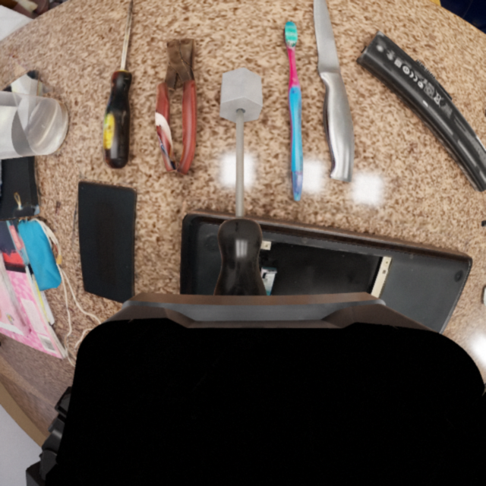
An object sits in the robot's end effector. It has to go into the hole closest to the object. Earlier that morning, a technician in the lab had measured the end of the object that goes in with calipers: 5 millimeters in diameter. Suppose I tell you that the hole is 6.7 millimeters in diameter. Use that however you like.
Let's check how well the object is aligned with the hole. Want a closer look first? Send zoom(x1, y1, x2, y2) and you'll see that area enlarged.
zoom(190, 70, 290, 170)
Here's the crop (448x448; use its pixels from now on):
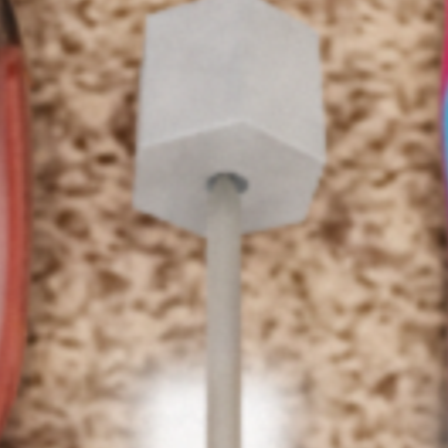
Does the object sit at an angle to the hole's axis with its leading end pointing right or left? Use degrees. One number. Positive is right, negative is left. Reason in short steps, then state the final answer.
Leading end at (223, 175)
30 mm back along its center line: (224, 342)
If it were straight, that would be at (224, 340)
The difference has a component of 0.0 px right
At about 7.15 px/mm, that's 0.0 / 7.15 = 0.0 mm
Its back end leans asin(0.0 / 30) = 0° that way
Final answer: 0
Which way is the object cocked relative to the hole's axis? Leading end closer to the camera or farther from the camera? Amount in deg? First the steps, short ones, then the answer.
Leading end at (223, 175)
30 mm back along its center line: (224, 342)
If it were straight, that would be at (224, 340)
The difference has a component of 2.8 px farther from the camera
At about 3.46 px/mm, that's 2.8 / 3.46 = 0.8 mm
Its back end leans asin(0.8 / 30) = 2° that way, so its leading end points closer to the camera
Final answer: Closer, 2 degrees
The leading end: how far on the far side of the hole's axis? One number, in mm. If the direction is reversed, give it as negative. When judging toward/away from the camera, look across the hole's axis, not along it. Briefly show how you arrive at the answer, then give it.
Leading end at (223, 175), hole at (226, 185)
Gap along the axis ≈ 0.7 mm
Pushed straight in, it lands at (223, 172)
Its miss has a component of 13.1 px closer to the camera
Scale that way ≈ 3.87 px/mm
Offset = 13.1 / 3.87 = 3.4 mm
Final answer: -3.4
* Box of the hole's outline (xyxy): [205, 172, 248, 197]
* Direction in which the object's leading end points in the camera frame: [-0.01, -1.00, 0.10]
